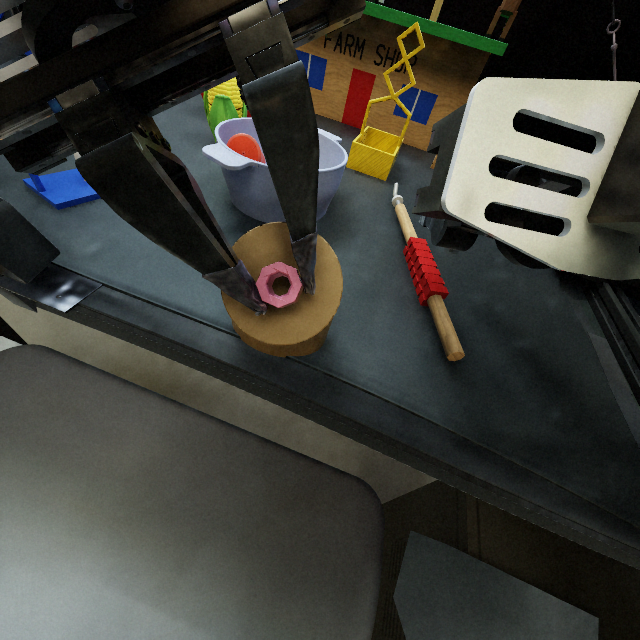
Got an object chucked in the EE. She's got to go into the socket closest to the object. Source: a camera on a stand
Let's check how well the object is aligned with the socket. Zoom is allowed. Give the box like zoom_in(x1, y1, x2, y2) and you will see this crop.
zoom_in(230, 230, 330, 330)
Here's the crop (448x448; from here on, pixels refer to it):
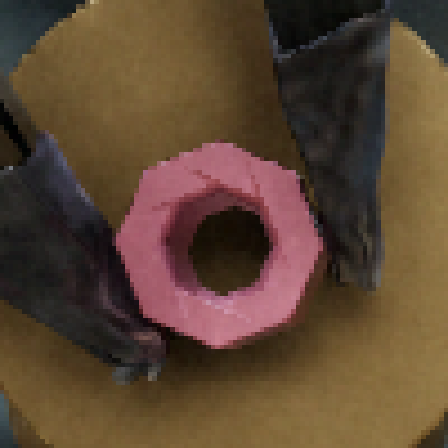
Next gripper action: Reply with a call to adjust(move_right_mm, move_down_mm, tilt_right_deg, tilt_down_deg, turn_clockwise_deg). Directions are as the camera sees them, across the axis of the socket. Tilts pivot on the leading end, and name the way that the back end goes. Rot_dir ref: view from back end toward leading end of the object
adjust(-1.1, -1.5, 0, 0, 0)
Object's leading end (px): x=236, y=253
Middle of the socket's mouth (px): x=229, y=242
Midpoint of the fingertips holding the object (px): x=259, y=323
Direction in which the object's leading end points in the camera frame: [0.01, -0.05, 1.00]
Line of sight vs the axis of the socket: 9°
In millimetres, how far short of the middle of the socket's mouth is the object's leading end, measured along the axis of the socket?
Unclear when looking along the axis: probably 0 to 12 mm. A side view would settle it.
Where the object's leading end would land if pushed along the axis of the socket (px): x=239, y=255
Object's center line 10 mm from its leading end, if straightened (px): x=222, y=247
